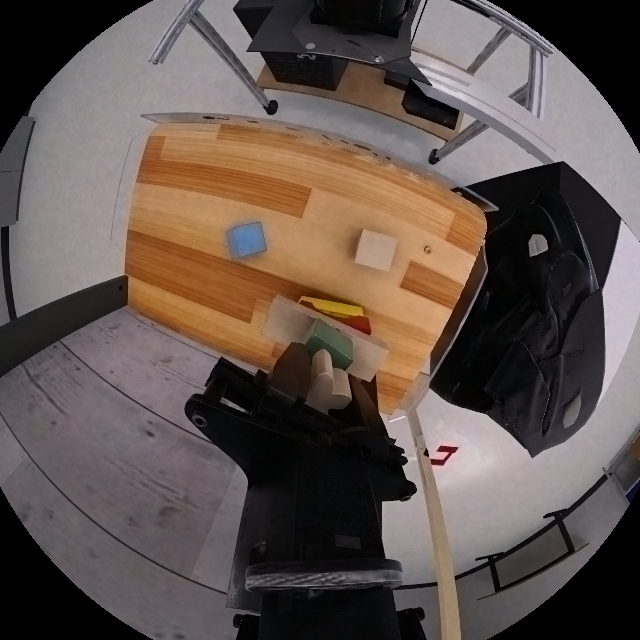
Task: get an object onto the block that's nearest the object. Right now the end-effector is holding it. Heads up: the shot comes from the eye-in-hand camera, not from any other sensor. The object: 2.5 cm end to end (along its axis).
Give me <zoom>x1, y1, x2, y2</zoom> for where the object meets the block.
<zoom>260, 310, 380, 430</zoom>
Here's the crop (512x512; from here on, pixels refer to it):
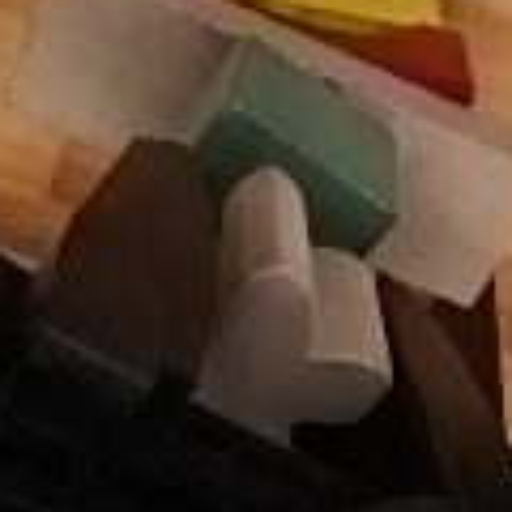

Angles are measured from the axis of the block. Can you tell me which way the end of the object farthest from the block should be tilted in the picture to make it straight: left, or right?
Left

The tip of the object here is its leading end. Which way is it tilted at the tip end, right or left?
left

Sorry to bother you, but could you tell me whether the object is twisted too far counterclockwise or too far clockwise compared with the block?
Clockwise

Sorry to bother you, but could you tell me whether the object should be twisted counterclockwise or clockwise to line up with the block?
Counterclockwise

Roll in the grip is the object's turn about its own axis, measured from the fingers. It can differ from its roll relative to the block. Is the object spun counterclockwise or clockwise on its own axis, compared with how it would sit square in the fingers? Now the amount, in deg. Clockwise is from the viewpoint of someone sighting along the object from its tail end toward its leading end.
19° clockwise

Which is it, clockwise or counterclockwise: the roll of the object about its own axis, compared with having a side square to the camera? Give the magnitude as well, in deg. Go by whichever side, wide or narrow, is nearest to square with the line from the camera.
35° counterclockwise

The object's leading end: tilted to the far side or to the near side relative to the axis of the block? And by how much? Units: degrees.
2° to the far side

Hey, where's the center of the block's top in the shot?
(257, 237)

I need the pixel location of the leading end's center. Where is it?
(253, 269)

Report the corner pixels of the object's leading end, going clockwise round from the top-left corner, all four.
(122, 254), (274, 153), (382, 282), (234, 372)

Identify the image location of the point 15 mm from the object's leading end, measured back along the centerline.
(256, 336)

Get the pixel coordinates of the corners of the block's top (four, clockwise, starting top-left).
(229, 105), (402, 220), (281, 352), (118, 250)

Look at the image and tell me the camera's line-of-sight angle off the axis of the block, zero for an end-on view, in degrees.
32

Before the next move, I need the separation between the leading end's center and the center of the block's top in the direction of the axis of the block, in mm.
9

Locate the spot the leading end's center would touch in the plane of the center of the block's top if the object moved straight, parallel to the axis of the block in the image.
(260, 236)

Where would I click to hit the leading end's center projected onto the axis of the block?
(250, 270)
